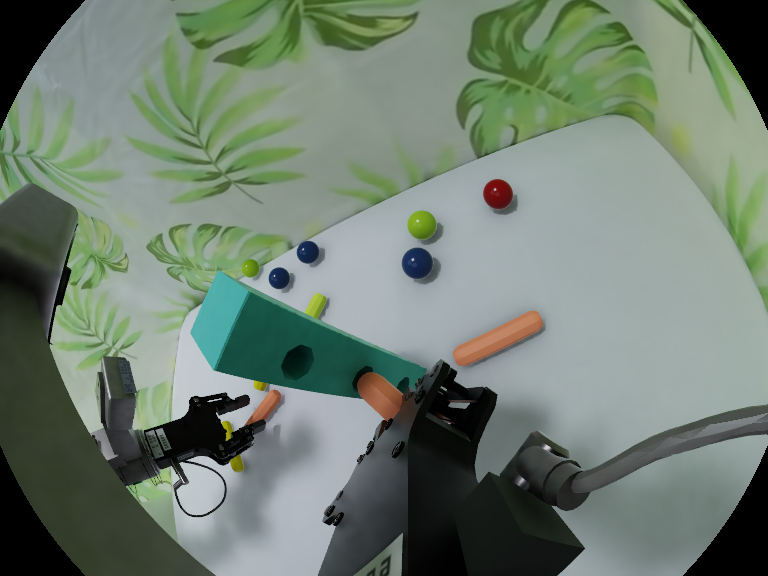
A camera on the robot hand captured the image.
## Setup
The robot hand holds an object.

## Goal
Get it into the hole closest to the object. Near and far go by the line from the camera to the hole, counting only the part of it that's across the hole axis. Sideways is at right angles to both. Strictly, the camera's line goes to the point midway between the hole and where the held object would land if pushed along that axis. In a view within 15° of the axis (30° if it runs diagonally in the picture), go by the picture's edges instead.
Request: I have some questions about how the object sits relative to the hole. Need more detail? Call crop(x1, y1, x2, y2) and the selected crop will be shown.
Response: crop(330, 330, 430, 430)
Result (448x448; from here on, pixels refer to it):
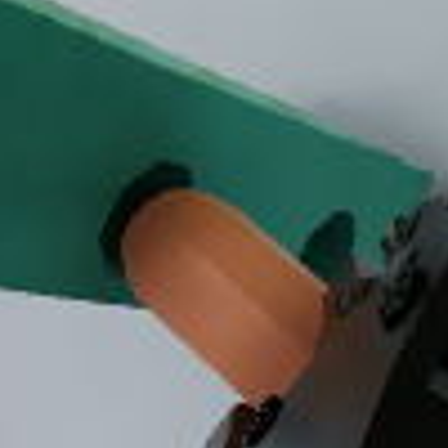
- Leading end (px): (155, 223)
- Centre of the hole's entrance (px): (148, 221)

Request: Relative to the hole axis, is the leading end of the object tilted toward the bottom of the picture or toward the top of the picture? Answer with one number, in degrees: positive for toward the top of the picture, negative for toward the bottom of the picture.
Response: 10.3

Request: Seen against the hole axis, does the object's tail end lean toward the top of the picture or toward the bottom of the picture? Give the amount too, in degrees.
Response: Down, 10.3°

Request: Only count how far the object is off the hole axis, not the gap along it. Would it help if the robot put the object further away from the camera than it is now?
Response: Yes
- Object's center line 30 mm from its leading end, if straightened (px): (312, 315)
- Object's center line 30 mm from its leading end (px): (294, 349)
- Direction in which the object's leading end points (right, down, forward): [-0.68, -0.43, 0.59]
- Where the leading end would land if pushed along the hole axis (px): (143, 216)
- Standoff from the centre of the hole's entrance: 2.5 mm
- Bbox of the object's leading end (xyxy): [115, 183, 192, 262]
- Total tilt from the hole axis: 11.1°
